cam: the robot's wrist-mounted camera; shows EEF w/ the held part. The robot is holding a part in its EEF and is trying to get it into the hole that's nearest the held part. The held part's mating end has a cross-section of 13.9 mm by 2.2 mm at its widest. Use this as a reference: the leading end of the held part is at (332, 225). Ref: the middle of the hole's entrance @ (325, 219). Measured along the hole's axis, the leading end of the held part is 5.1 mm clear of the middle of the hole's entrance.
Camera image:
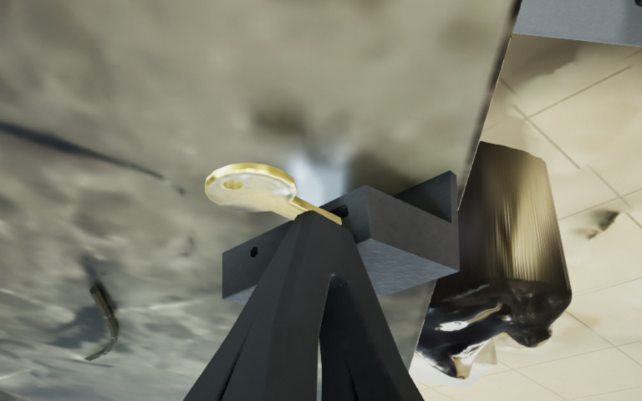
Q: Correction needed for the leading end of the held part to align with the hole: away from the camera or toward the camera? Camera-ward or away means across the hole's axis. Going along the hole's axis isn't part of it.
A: away
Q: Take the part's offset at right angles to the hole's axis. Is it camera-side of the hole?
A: Yes.
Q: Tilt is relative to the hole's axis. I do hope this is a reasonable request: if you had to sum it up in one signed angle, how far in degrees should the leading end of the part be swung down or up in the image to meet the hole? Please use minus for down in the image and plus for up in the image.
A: +2.9°
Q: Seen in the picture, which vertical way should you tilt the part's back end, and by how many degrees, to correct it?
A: Down, 2.9°
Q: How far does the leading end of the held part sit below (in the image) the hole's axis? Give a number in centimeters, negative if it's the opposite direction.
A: 0.1
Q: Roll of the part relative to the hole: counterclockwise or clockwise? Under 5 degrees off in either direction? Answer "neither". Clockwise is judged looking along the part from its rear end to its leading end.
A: neither
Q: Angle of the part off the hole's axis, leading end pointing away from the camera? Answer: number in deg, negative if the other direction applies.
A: -1.3
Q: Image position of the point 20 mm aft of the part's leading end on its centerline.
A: (269, 197)
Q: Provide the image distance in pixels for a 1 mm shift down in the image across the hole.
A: 4.0
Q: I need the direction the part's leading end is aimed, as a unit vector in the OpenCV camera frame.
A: [0.69, 0.33, 0.65]
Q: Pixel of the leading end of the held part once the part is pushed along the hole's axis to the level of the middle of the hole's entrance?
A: (347, 231)
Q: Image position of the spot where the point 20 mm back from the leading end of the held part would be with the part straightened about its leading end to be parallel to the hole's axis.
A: (269, 202)
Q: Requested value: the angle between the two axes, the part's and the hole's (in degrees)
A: 3.2 degrees
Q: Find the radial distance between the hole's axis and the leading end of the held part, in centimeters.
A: 0.9 cm
